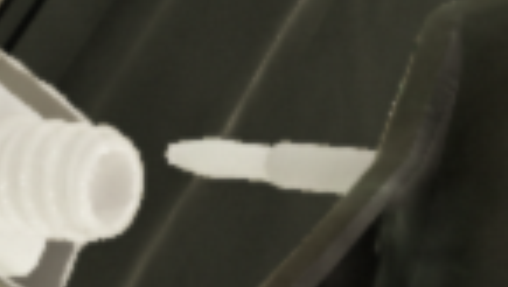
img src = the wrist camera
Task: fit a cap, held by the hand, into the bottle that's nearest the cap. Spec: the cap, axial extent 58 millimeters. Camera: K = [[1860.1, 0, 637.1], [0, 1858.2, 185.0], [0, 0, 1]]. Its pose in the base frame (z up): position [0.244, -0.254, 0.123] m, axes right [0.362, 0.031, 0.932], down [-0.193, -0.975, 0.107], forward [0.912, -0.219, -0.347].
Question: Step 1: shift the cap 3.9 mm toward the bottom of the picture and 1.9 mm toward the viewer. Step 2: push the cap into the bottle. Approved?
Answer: Yes. It's already straight, so go ahead.
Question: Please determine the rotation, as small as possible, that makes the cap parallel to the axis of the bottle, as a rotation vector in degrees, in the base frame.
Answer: [1, 0, 0]
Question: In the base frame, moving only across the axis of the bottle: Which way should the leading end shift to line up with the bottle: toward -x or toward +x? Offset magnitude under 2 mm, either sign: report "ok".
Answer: -x
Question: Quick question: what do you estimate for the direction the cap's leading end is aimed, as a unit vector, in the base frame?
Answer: [0.00, -0.02, -1.00]
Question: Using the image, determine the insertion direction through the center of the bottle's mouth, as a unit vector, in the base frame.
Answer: [0.00, 0.00, -1.00]
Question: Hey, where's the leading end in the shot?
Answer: (173, 154)
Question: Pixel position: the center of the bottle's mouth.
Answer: (113, 186)
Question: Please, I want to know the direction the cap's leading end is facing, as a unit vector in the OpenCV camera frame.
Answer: [-0.93, -0.09, 0.35]
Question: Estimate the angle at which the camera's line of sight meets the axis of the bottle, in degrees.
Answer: 54°
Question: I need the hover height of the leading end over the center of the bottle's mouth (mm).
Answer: 5.2 mm
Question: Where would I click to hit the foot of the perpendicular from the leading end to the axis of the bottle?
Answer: (157, 192)
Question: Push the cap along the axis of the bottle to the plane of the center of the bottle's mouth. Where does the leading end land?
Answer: (129, 148)
